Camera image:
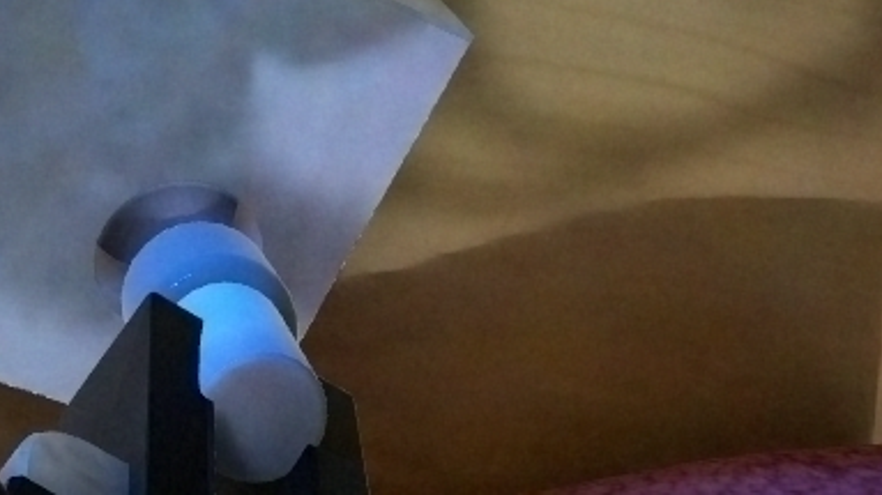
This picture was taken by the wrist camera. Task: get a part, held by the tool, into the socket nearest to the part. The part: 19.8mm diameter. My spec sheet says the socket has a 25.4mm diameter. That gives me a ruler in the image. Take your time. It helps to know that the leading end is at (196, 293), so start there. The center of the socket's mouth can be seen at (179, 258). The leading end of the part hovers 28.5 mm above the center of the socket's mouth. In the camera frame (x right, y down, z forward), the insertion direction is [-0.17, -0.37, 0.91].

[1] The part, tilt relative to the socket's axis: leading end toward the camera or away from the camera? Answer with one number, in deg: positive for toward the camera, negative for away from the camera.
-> -11

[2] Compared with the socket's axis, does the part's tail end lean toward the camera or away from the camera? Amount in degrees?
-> toward, 11 degrees

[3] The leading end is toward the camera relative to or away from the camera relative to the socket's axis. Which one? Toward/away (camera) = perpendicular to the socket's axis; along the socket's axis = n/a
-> toward

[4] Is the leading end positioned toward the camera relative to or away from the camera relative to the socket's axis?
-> toward

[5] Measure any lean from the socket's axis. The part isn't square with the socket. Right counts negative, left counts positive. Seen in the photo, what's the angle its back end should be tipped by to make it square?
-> 3°

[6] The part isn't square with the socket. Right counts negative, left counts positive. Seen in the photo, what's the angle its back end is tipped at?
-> -3°
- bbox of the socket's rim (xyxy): [93, 180, 262, 332]
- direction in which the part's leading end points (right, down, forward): [-0.18, -0.18, 0.97]
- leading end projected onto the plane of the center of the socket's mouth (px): (166, 195)
